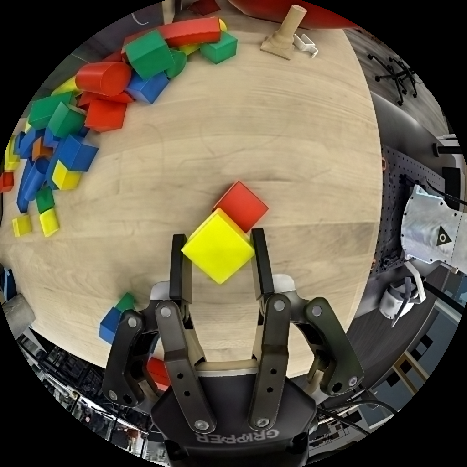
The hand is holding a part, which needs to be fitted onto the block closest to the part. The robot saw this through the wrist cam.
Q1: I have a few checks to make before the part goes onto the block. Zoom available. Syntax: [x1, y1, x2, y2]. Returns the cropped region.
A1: [150, 140, 310, 300]
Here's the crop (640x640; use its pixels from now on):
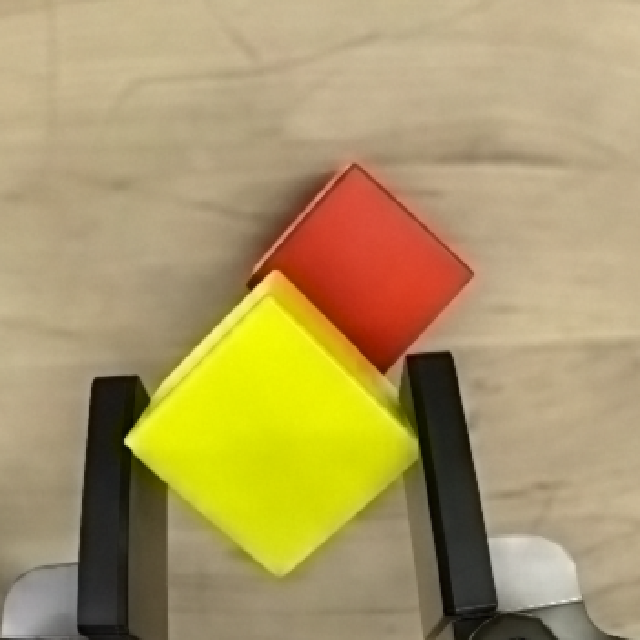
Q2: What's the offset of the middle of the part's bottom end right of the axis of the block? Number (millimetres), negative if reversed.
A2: -14.9
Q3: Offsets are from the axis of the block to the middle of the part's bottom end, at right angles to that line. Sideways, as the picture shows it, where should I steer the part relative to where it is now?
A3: Further right
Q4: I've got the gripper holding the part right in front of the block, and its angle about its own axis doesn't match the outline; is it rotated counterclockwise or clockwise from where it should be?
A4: It's rotated 4° clockwise from where it should be.
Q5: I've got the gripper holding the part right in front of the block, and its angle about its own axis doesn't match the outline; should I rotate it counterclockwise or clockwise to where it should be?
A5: Rotate it 4° counterclockwise.
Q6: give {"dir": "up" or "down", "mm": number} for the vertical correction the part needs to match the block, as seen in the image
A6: {"dir": "up", "mm": 17.9}
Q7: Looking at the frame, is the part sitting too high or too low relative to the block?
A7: Too low
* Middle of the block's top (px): (362, 279)
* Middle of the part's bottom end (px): (279, 386)
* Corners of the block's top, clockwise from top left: (355, 159), (478, 274), (369, 393), (242, 286)
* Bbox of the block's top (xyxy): [242, 159, 478, 393]
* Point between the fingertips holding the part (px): (275, 390)
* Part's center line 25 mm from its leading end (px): (274, 437)
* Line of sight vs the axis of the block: 9 degrees
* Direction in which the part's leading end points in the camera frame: [-0.05, -0.26, 0.96]
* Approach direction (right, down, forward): [-0.06, -0.26, 0.96]
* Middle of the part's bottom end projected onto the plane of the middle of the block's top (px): (279, 378)
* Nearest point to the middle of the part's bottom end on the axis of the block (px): (365, 282)
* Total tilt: 1 degree
